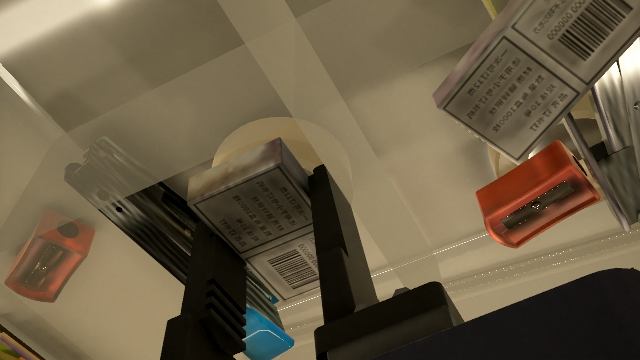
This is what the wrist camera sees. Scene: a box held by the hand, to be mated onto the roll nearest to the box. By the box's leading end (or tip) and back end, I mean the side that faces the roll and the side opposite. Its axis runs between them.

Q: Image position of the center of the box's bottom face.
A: x=280, y=214

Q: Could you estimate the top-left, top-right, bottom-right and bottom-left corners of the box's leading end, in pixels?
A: x=188, y=177, x=279, y=135, x=360, y=245, x=280, y=278

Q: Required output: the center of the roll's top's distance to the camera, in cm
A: 21.6 cm

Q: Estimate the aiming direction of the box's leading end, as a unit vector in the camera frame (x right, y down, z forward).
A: [-0.09, -0.68, 0.73]

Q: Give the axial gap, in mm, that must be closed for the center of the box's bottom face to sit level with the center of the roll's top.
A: 19.0 mm

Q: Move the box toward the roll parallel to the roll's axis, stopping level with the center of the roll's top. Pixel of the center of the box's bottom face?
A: x=281, y=173

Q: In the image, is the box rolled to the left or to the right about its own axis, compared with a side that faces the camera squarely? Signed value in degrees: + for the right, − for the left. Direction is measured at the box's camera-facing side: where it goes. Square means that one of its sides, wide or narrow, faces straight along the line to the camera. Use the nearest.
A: -27

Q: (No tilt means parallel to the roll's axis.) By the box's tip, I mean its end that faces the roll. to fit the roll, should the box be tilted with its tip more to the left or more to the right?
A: right

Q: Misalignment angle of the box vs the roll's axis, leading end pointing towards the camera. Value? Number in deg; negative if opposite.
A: 3

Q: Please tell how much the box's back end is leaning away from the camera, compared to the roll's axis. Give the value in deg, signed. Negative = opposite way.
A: 3

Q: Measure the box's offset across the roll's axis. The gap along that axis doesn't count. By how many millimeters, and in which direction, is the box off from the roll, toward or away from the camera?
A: 10.2 mm toward the camera

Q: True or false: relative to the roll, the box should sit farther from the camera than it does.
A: True

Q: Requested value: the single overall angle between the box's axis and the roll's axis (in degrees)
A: 5°
